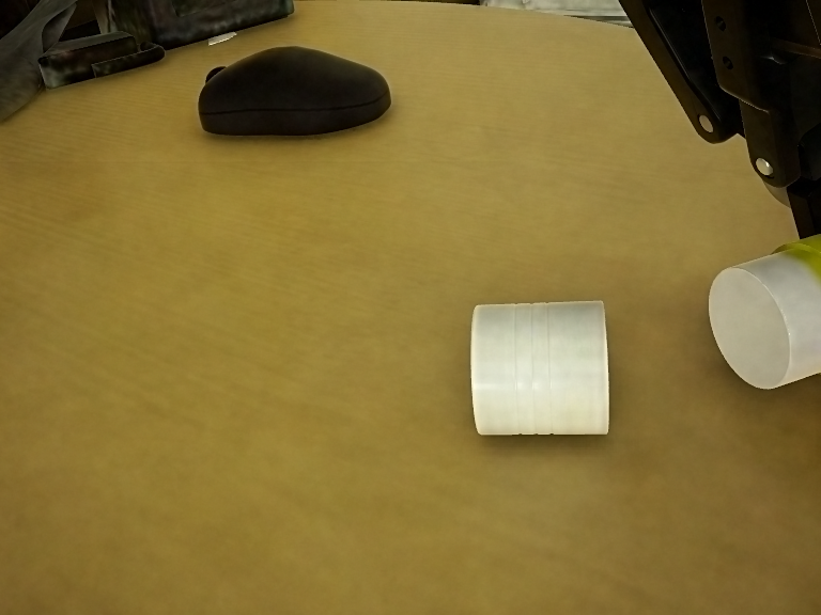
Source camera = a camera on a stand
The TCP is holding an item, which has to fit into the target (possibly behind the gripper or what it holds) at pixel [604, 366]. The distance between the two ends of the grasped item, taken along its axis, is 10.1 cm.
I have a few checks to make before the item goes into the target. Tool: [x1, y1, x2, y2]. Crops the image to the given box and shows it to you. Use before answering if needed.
[491, 180, 821, 510]
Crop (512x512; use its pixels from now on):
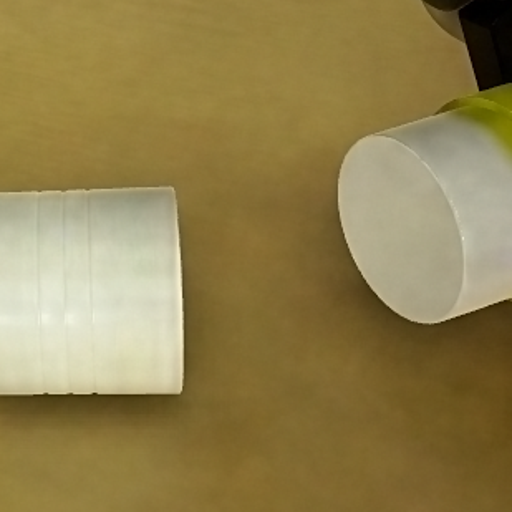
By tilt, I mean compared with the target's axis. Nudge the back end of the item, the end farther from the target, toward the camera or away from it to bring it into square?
Toward the camera
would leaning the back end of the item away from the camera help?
no
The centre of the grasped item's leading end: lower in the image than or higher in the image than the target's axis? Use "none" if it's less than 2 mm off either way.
higher
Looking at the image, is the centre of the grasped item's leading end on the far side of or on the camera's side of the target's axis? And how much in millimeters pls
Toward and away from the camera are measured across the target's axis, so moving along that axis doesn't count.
Hard to tell from this view: somewhere between 15 mm to the camera's side and 4 mm to the far side. I'd look again from closer, or from another side.
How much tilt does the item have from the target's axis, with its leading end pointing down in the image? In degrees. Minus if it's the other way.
15
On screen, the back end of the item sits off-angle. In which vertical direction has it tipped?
Up
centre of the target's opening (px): (176, 289)
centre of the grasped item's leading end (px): (396, 230)
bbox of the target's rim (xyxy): [171, 194, 183, 385]
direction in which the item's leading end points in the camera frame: [-0.94, 0.27, -0.21]
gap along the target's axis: 29 mm
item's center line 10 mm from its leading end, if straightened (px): (475, 227)
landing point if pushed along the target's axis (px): (176, 236)
